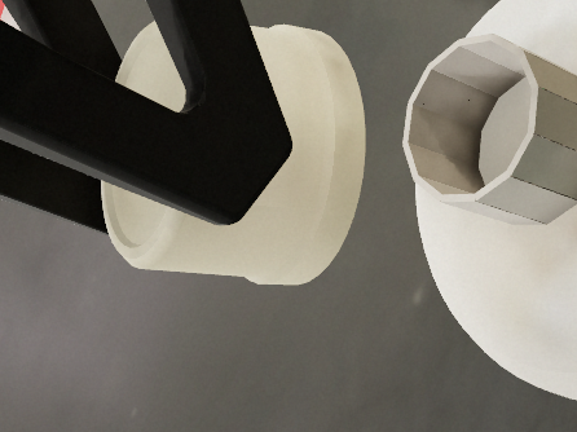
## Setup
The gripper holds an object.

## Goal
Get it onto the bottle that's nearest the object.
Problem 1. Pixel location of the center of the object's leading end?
(298, 155)

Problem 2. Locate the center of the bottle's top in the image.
(466, 117)

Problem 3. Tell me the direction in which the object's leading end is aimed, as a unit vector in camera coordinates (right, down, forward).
[0.84, 0.15, 0.52]

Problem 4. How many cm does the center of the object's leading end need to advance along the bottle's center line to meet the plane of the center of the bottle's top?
3.8 cm

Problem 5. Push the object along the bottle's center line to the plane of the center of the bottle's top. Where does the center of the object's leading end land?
(460, 206)

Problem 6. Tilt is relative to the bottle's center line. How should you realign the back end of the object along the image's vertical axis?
Tilt it up

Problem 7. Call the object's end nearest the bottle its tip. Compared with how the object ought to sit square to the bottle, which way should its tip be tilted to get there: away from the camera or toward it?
Away from the camera

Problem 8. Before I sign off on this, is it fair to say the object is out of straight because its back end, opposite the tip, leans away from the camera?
Yes

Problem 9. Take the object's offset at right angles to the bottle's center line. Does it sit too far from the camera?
No.

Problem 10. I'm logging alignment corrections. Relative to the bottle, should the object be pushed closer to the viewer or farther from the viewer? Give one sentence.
It should be pushed farther from the viewer.

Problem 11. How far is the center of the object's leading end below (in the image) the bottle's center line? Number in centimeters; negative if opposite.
1.6

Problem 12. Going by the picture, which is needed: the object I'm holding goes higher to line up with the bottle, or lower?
higher
